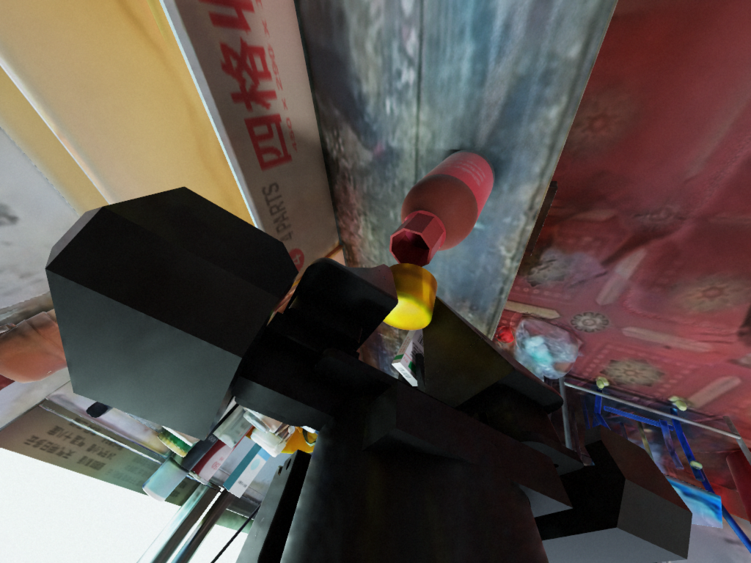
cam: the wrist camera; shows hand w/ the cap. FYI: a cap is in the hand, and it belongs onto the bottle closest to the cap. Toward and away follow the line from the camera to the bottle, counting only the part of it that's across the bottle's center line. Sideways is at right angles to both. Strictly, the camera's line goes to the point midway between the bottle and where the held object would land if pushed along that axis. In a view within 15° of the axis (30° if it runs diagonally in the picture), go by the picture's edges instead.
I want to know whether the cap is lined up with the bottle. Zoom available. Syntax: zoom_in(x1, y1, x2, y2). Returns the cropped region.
zoom_in(350, 210, 470, 330)
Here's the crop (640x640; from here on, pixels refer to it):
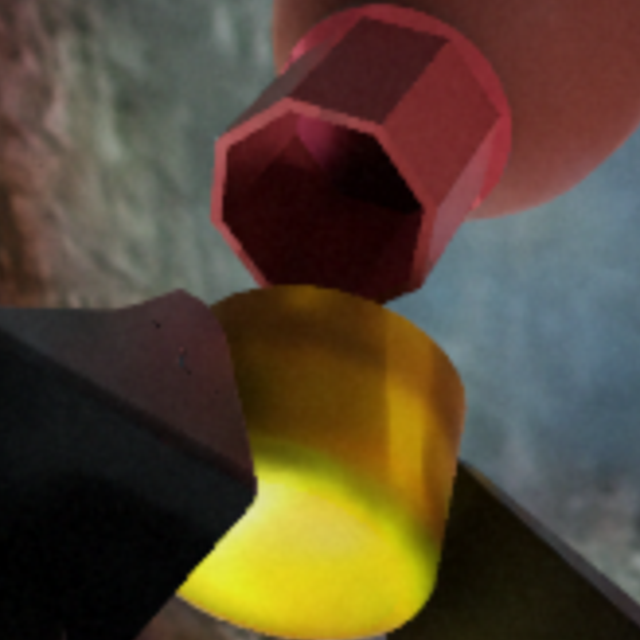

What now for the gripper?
Swing the cap's rear end 14° to the left and 4° nearer to the camera, pivoting on its leading end. Move the cap 11.5 mm to the left and 13.7 mm nearer to the camera. Then guide it straight on.
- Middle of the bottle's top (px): (317, 214)
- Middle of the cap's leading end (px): (321, 378)
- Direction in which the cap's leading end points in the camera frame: [0.29, -0.73, 0.61]
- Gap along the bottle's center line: 7.5 mm
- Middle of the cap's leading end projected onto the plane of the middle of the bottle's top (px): (344, 343)
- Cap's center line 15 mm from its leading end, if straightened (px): (269, 456)
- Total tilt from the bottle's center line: 14°
